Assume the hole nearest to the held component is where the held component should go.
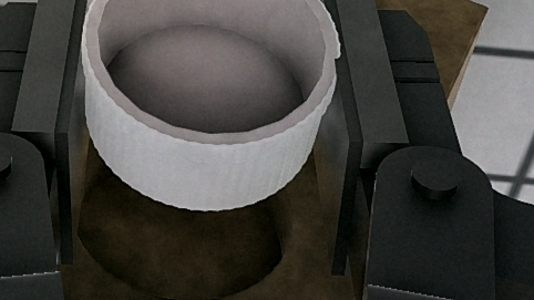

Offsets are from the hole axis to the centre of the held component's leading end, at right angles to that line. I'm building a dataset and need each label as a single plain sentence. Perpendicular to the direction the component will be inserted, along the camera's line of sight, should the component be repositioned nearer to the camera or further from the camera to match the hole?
It should be repositioned nearer to the camera.

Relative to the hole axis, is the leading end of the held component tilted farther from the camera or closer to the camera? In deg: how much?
Farther, 8°

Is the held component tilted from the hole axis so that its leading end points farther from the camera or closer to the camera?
Farther

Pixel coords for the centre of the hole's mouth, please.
[181, 205]

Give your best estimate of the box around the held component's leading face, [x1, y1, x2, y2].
[84, 25, 314, 215]

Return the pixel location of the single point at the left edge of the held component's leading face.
[86, 95]

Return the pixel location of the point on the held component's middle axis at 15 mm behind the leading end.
[209, 46]

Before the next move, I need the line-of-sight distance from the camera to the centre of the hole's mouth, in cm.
17.5 cm

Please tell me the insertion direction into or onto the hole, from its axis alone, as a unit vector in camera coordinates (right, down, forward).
[-0.03, 0.75, 0.65]

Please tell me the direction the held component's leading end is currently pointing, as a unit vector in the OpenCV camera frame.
[0.00, 0.66, 0.75]

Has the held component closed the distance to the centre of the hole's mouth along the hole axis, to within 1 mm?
No

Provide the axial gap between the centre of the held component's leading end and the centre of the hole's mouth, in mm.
17.2 mm

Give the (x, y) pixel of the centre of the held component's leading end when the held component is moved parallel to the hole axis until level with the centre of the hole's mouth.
[186, 195]

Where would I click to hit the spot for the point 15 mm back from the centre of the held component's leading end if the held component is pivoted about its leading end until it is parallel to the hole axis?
[212, 34]
